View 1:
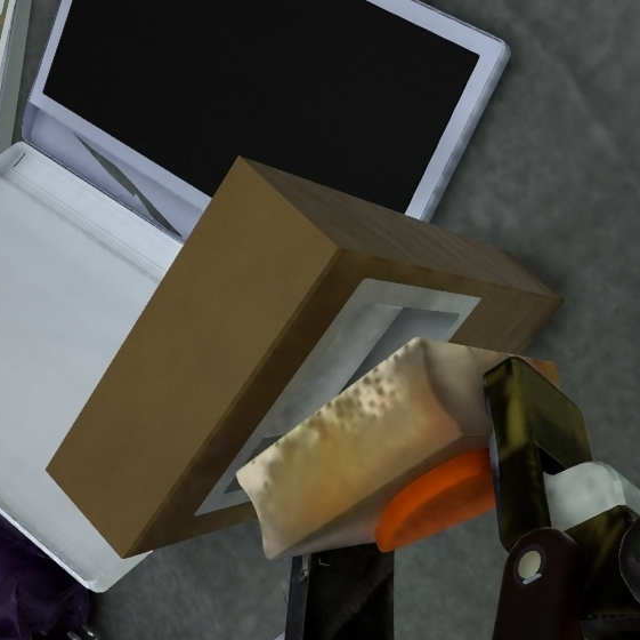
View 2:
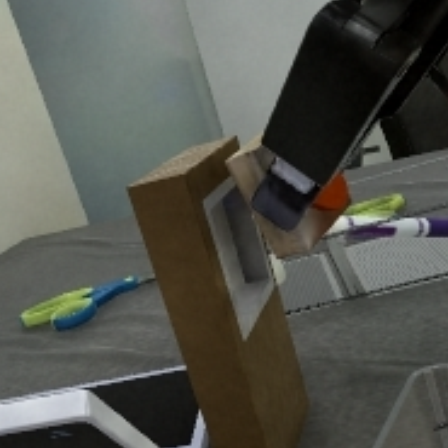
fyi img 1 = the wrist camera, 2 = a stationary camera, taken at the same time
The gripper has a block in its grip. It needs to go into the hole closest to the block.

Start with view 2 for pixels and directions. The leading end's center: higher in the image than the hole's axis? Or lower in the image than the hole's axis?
Higher

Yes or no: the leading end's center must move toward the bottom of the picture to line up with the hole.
Yes

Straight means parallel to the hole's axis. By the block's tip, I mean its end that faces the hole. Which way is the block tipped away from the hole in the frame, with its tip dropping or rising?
dropping

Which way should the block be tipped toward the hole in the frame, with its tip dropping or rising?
rising

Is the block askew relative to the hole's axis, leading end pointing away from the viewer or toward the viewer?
Away

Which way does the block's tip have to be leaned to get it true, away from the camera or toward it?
Toward

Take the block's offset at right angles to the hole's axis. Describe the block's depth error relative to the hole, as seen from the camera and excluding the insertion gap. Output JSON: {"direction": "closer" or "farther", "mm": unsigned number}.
{"direction": "farther", "mm": 7.3}

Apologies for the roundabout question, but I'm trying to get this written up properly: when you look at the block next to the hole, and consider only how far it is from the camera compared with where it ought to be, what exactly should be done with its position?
Move it closer to the camera

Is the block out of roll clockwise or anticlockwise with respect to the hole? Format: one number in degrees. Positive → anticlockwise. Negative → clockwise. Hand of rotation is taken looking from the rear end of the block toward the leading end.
+5
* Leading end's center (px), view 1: (401, 413)
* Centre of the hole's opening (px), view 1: (351, 396)
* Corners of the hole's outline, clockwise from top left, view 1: (361, 302), (461, 313), (344, 463), (222, 494)
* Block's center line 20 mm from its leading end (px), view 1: (441, 504)
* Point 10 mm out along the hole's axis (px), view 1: (381, 425)
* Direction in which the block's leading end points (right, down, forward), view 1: [-0.39, -0.88, 0.28]
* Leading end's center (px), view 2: (275, 189)
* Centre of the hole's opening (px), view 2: (243, 248)
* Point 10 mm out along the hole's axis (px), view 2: (263, 244)
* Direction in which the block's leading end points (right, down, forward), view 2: [-0.66, 0.19, 0.72]
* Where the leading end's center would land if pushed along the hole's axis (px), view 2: (238, 197)
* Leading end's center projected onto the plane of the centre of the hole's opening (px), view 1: (339, 353)

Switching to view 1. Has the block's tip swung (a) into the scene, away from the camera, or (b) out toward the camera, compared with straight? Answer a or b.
a

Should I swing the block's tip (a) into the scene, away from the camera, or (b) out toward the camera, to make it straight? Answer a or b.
b
